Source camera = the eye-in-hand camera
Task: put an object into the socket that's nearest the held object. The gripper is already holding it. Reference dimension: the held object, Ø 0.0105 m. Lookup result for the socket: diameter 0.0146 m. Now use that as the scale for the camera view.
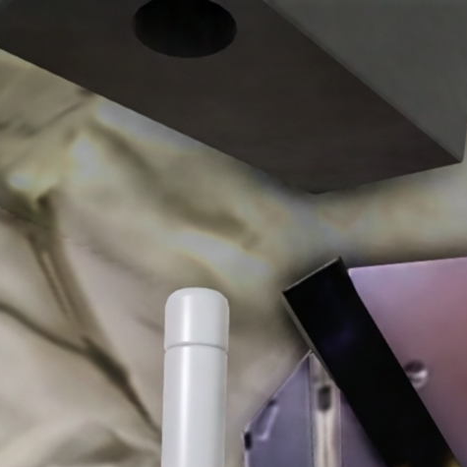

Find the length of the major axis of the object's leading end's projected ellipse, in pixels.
62

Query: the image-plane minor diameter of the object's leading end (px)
22

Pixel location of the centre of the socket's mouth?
[184, 29]

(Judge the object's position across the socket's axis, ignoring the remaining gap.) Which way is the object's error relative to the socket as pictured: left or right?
Right

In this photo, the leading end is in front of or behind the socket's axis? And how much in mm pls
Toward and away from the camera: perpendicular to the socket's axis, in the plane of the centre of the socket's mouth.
8 mm behind

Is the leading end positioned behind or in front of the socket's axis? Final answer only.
Behind

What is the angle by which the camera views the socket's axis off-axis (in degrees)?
62.8

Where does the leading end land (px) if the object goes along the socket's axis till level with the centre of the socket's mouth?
[204, 60]

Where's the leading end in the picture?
[197, 295]

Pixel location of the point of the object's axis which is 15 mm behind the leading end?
[195, 385]

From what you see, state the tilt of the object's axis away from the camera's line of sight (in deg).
70.4

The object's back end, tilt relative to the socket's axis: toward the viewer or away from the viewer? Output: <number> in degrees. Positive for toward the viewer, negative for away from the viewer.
11.9

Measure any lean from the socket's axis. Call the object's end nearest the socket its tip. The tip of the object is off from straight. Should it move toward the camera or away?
toward

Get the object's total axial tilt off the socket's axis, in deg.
11.9

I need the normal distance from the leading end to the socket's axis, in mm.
8
